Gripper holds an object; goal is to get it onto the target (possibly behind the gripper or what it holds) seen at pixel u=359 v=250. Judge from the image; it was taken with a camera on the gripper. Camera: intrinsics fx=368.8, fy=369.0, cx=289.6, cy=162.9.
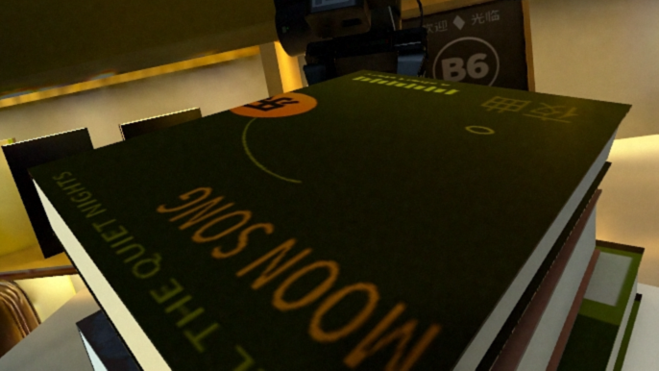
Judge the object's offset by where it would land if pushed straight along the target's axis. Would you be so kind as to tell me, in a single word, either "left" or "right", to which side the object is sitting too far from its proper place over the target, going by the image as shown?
right
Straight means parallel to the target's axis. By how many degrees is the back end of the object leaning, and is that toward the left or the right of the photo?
9°, toward the right.
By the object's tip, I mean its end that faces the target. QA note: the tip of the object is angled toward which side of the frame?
Left
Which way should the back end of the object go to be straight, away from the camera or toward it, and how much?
Away from the camera, 10 degrees.
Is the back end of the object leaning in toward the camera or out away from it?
toward
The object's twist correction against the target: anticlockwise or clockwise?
The twist correction is anticlockwise.
